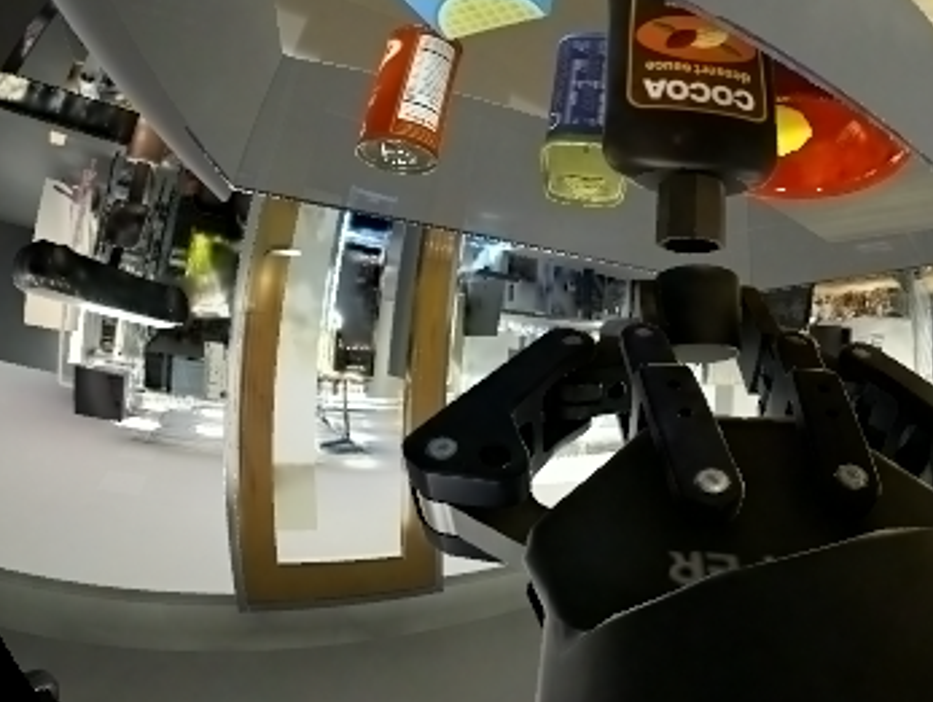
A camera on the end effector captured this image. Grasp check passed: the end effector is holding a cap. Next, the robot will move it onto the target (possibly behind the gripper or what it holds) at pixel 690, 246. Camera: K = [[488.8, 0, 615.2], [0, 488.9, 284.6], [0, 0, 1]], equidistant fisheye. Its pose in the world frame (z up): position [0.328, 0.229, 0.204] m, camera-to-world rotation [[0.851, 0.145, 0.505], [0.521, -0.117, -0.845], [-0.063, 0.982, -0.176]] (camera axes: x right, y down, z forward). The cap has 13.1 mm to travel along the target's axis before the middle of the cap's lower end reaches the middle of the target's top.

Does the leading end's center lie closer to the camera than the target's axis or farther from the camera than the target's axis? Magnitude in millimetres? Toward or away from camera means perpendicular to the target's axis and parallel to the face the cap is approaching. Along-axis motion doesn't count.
Hard to tell from this view: somewhere between 12.0 mm closer and 4.0 mm farther. I'd look again from closer, or from another side.
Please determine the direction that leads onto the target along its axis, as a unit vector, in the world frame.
[0.00, 0.00, -1.00]
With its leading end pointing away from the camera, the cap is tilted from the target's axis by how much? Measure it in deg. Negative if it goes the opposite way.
11
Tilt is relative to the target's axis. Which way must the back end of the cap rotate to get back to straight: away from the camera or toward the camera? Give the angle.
Away from the camera, 11°
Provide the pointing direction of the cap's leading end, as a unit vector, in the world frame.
[0.10, -0.17, -0.98]
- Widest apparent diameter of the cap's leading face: 86 px
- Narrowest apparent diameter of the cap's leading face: 33 px
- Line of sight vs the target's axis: 75°
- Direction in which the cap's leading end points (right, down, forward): [0.06, -0.93, 0.36]
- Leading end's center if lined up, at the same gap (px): (689, 282)
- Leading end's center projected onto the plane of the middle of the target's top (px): (697, 244)
